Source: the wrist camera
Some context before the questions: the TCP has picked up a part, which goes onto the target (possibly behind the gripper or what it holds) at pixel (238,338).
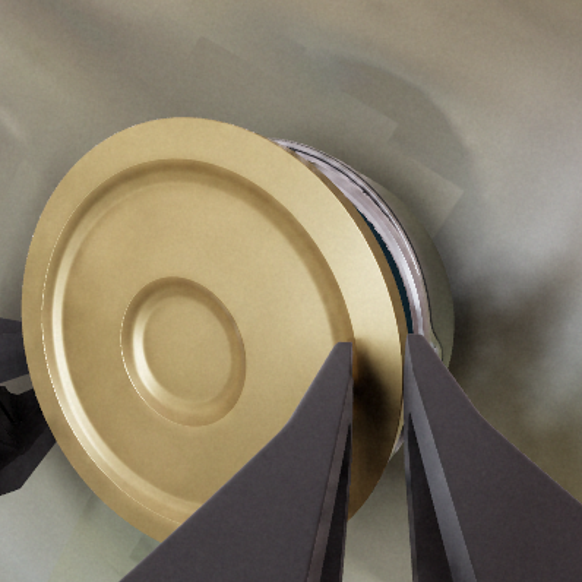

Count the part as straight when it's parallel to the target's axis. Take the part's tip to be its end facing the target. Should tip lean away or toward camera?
away
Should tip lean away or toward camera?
away
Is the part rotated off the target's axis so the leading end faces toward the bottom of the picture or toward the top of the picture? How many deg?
up, 6°
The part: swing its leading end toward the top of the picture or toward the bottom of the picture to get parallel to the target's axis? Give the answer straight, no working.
down
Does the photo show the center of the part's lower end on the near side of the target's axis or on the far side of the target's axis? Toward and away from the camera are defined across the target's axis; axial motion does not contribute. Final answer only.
far side
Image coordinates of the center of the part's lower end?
(192, 348)
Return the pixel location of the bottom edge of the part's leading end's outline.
(253, 544)
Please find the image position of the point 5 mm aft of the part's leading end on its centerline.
(180, 352)
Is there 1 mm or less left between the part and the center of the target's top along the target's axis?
no
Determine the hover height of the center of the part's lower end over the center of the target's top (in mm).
22 mm
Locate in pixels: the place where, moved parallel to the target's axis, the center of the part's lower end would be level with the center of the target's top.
(234, 340)
